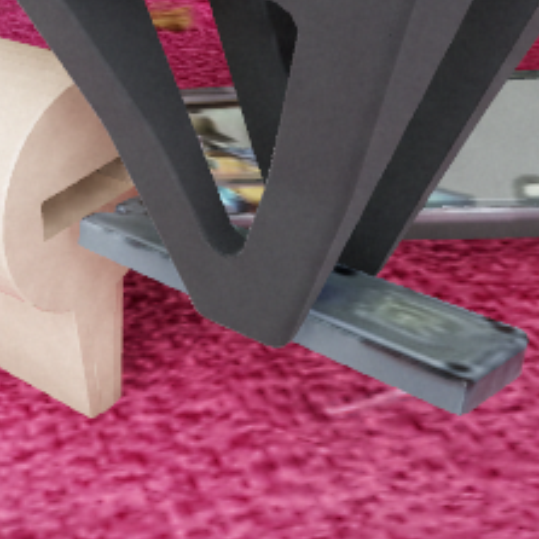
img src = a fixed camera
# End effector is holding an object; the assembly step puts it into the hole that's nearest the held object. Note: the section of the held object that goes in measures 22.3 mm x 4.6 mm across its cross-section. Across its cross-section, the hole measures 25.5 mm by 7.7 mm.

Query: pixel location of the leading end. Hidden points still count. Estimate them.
(109, 215)
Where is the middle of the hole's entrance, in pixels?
(91, 192)
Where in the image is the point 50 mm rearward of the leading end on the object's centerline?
(386, 326)
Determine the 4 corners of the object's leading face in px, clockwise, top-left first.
(75, 214), (143, 192), (141, 216), (73, 239)
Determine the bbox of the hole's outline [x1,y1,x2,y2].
[41, 151, 137, 241]
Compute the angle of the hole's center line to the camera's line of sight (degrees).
54 deg
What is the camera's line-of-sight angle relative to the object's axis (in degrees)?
55 deg
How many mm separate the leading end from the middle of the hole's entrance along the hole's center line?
4.1 mm
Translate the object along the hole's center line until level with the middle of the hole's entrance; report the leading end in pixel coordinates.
(91, 208)
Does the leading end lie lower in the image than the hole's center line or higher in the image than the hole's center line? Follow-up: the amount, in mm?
lower, 2.6 mm
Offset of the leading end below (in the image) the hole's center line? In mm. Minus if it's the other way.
2.6
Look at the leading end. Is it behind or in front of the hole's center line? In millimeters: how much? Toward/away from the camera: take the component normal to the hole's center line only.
behind, 1.5 mm
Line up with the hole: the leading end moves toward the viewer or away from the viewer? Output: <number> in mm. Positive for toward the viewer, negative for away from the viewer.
1.5
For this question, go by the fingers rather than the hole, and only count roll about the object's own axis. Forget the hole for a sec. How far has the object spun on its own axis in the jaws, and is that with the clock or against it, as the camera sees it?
11 degrees with the clock
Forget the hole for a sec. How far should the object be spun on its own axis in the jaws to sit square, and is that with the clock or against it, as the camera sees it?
11 degrees against the clock
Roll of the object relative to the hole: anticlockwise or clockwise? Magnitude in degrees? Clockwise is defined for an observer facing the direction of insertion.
clockwise, 13 deg
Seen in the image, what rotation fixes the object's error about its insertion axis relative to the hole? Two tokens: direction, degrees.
anticlockwise 13
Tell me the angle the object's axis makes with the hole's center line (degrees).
1 deg
